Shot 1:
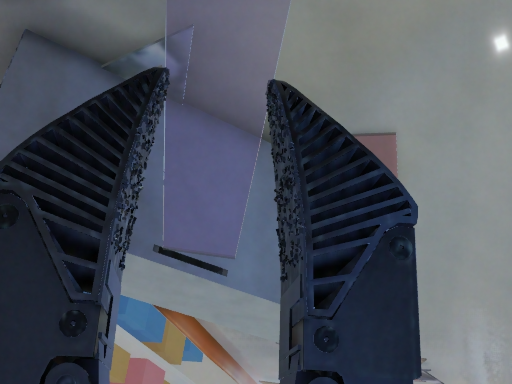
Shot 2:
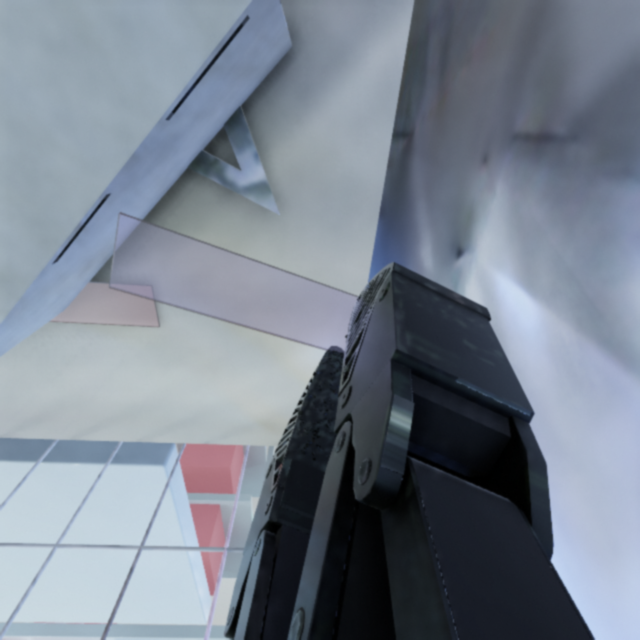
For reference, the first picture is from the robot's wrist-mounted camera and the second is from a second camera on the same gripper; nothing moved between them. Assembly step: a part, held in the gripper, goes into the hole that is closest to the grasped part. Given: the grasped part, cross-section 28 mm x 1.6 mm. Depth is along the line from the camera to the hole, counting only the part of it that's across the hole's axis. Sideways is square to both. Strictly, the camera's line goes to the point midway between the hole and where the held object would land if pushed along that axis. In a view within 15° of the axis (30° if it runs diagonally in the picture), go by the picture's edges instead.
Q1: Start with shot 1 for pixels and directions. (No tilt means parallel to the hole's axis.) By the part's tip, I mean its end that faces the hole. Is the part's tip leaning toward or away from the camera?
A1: It's leaning away from the camera.
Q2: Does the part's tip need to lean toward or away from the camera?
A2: It needs to lean toward the camera.
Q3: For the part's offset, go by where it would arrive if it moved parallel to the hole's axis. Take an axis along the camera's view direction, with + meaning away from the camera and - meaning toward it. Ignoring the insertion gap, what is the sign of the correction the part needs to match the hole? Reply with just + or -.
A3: +
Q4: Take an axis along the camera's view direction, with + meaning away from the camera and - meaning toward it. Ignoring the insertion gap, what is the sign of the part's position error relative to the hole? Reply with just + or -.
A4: -
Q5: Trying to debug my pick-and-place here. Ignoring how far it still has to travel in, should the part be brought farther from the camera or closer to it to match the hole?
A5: Farther
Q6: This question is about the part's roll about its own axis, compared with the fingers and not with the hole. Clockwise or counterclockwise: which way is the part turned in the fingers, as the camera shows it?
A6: clockwise
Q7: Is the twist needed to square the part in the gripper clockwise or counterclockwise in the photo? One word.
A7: counterclockwise
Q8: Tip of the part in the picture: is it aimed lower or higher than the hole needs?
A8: lower
